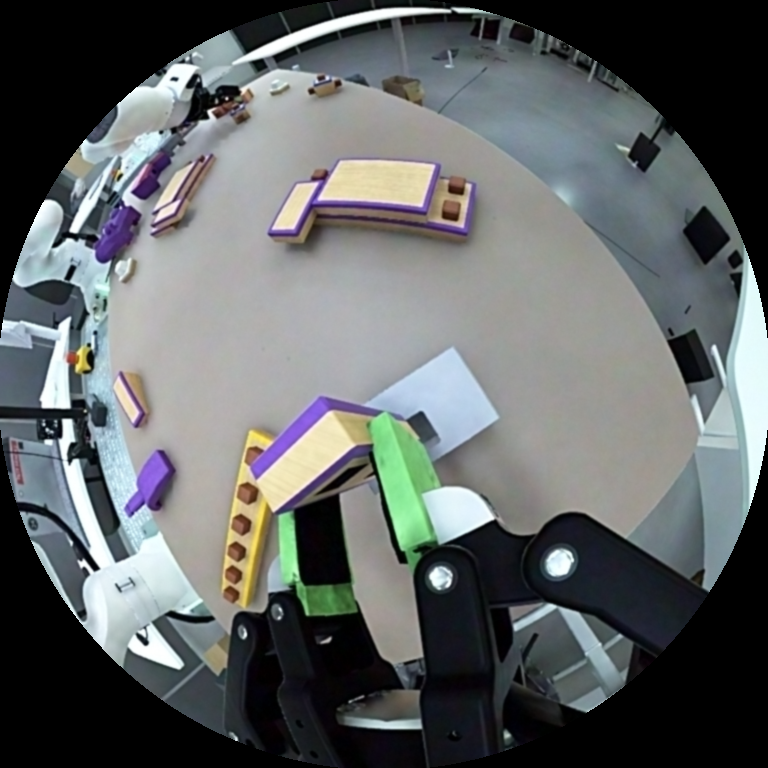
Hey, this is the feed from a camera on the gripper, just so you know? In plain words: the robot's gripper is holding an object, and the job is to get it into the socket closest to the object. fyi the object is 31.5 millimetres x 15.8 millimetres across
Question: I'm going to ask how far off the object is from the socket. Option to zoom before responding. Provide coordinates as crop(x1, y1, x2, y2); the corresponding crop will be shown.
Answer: crop(260, 350, 520, 610)
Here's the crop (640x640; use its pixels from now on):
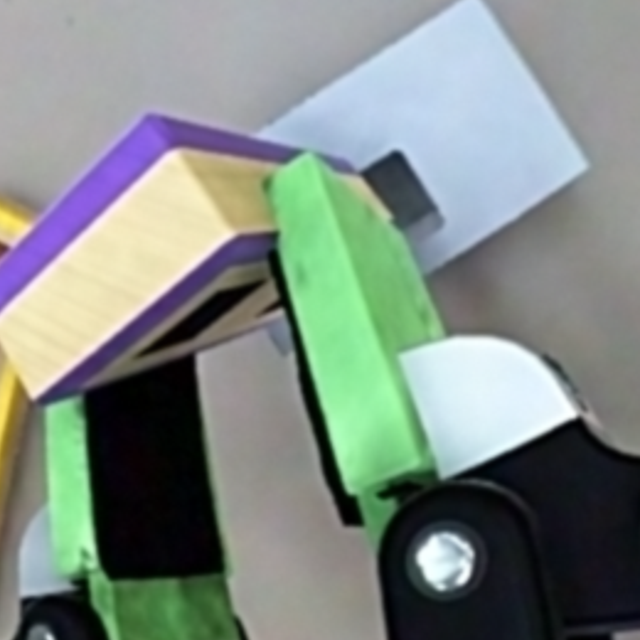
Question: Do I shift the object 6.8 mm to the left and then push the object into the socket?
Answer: No. That move goes the wrong way. Swing the object's back end 11.0° to the right and 4.9° toward the bottom of the picture, pivoting on its leading end. Turn it 7.8° clockwise, as seen from its back end. Move the object 6.8 mm to the right. Then guide it straight in.
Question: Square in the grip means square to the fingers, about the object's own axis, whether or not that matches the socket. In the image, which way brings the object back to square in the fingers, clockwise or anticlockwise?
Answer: clockwise
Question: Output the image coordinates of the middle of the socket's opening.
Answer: (350, 231)
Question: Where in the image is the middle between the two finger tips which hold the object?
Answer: (217, 263)
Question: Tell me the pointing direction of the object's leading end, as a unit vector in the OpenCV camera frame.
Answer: [0.34, 0.17, 0.92]
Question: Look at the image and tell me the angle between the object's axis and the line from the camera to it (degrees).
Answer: 20.3°
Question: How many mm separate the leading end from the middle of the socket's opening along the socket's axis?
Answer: Can't tell exactly from nearly end-on: about 2 to 16 mm. A look from the side would help.
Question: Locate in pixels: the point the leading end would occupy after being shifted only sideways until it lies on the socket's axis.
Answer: (344, 239)
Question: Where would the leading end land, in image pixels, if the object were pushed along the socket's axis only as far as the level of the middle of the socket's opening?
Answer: (317, 234)
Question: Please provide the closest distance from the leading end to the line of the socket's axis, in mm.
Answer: 6.9 mm
